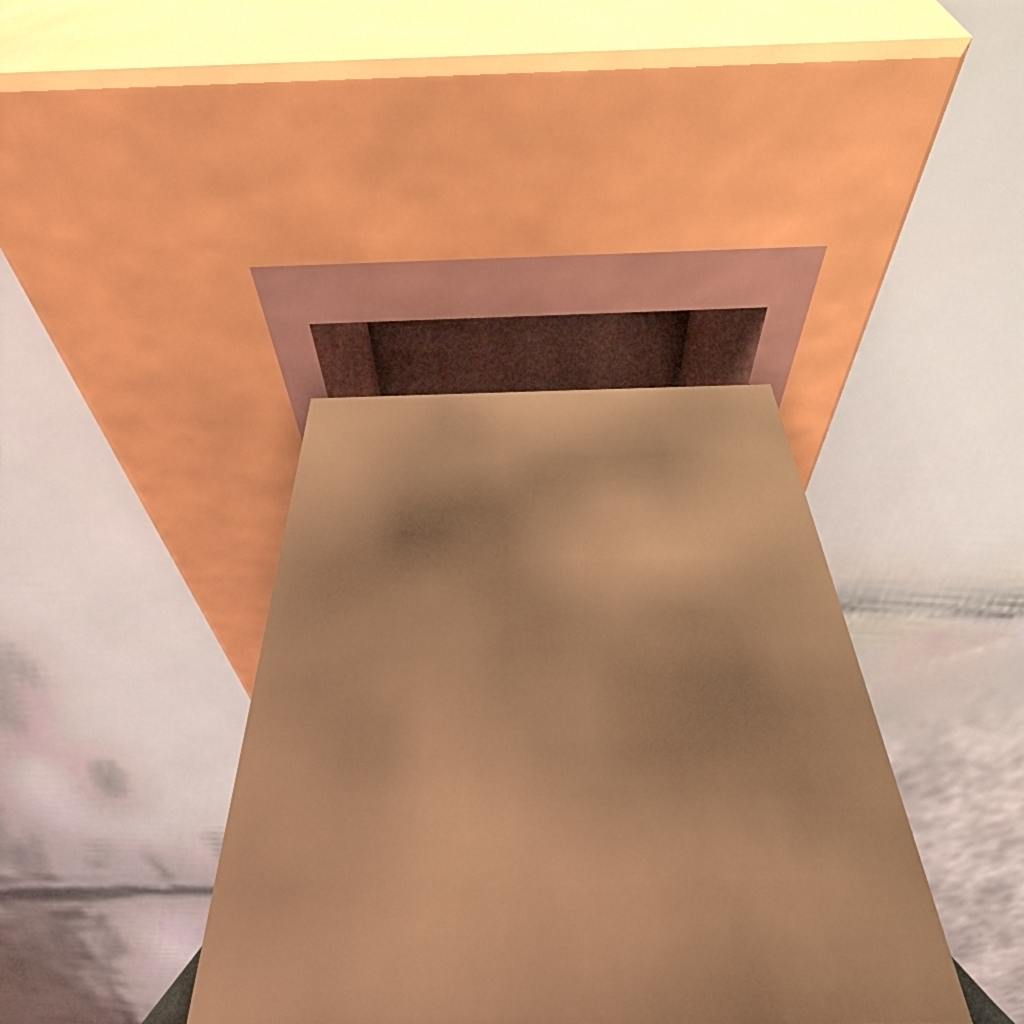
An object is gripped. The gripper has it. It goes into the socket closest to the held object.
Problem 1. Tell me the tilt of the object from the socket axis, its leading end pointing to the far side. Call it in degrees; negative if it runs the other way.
-1
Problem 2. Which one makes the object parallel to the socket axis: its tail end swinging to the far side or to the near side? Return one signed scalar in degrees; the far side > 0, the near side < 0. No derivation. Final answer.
-1
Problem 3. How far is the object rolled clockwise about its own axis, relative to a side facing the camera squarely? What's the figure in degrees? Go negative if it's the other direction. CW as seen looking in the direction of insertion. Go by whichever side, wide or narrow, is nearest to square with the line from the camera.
1
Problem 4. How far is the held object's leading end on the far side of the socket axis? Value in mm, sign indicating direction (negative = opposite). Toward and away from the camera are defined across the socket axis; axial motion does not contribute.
4
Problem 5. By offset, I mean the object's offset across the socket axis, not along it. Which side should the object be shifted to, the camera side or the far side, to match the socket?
The camera side, 4 mm.
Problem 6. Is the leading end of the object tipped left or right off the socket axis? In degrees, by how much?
1 degree right
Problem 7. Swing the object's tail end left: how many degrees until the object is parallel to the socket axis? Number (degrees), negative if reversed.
-1
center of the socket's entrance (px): [538, 542]
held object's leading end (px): [540, 595]
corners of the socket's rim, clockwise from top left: [309, 324], [767, 307], [675, 673], [401, 683]
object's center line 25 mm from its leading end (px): [547, 760]
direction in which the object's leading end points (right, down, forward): [-0.02, -0.77, 0.63]
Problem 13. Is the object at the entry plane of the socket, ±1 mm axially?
no
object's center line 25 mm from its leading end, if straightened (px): [550, 758]
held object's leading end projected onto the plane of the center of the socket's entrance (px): [538, 560]
